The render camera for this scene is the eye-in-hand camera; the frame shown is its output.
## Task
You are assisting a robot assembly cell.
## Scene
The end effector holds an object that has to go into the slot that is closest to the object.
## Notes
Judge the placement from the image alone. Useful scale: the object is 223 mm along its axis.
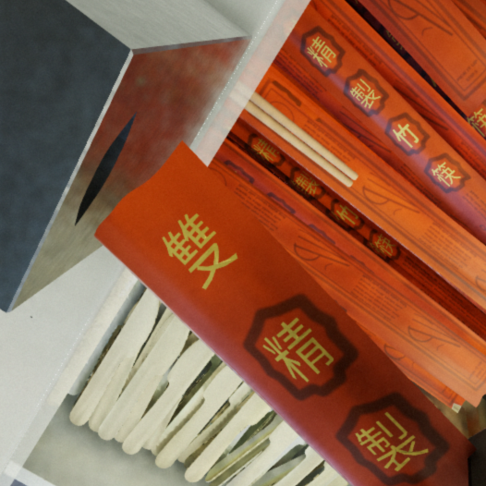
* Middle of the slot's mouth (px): (103, 172)
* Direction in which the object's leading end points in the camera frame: [-0.68, -0.72, -0.17]
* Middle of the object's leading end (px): (133, 188)
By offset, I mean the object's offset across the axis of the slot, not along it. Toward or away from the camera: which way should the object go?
Away from the camera
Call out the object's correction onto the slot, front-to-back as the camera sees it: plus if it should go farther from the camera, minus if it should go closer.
+16 mm
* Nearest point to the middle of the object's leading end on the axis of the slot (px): (145, 201)
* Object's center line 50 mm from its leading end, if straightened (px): (351, 340)
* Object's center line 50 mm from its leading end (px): (320, 377)
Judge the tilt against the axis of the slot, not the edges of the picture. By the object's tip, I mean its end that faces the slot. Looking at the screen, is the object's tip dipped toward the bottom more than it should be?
No
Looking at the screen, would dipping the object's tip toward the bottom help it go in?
Yes
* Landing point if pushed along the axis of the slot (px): (83, 153)
